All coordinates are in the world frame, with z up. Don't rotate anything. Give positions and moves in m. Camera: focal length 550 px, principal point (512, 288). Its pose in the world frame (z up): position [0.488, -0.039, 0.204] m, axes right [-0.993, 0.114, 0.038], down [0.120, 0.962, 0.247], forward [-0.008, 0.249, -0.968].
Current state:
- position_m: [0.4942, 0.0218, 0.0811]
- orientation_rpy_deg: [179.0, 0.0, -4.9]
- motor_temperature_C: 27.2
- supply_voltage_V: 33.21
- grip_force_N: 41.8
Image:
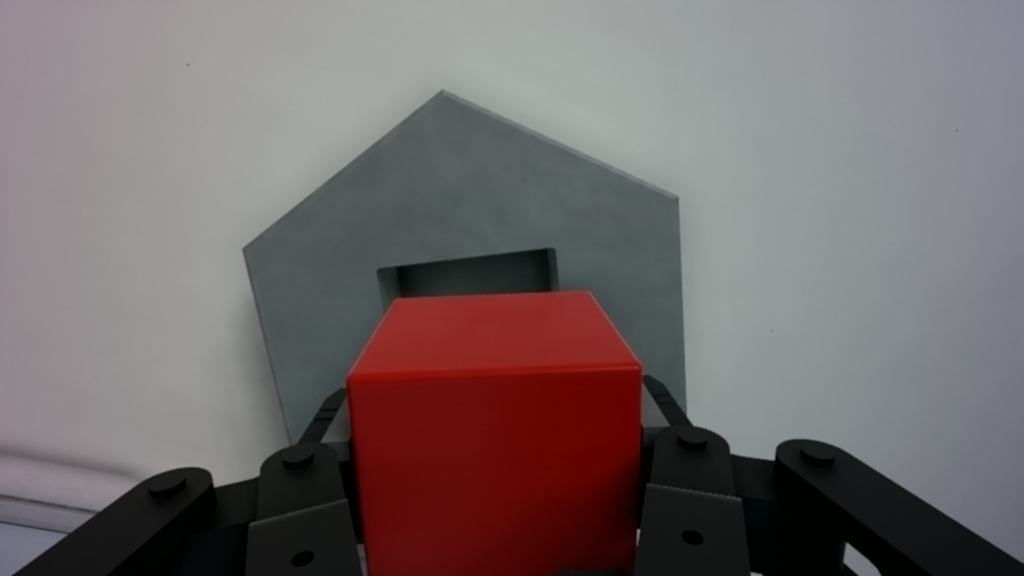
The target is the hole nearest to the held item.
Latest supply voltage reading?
33.21 V
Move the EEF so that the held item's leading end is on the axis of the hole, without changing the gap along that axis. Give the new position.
[0.4993, 0.0180, 0.0811]
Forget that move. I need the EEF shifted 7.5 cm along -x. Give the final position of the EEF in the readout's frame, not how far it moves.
[0.4192, 0.0218, 0.0811]
